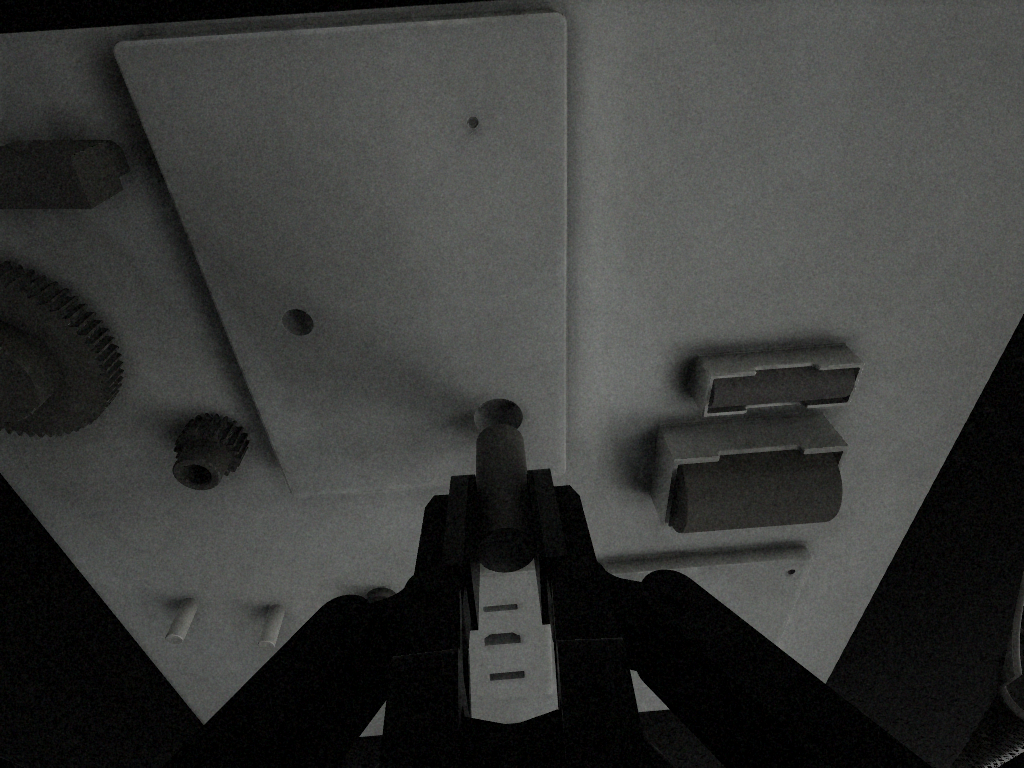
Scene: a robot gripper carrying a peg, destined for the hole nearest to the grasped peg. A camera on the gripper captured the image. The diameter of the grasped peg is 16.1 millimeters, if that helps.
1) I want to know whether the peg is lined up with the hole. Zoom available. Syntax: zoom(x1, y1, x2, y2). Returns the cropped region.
zoom(350, 320, 620, 590)
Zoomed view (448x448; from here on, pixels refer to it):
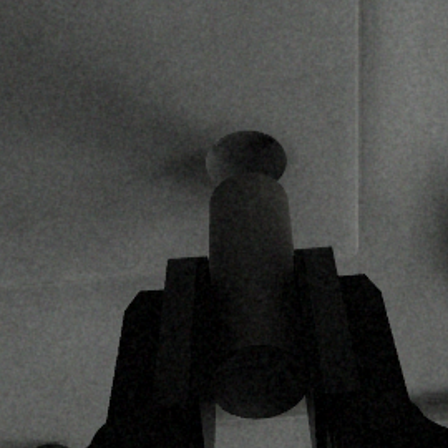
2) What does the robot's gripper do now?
Swing the peg's rear end 6.2 degrees further from the camera, pivoting on its leading end. Shift the peg 1.8 mm nearer to the camera. Then guide it straight in.
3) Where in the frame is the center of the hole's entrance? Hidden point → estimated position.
(246, 162)
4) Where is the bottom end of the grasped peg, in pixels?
(249, 204)
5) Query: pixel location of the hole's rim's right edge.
(286, 160)
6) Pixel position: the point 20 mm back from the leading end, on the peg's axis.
(252, 267)
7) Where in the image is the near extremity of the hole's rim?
(244, 131)
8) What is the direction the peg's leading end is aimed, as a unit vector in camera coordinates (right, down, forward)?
[-0.05, -0.49, 0.87]
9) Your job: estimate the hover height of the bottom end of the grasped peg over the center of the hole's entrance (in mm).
11.1
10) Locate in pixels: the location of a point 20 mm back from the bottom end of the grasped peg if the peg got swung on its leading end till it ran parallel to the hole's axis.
(253, 275)
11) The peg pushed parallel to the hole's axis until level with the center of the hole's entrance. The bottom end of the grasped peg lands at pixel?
(246, 169)
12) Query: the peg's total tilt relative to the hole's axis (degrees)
6.2
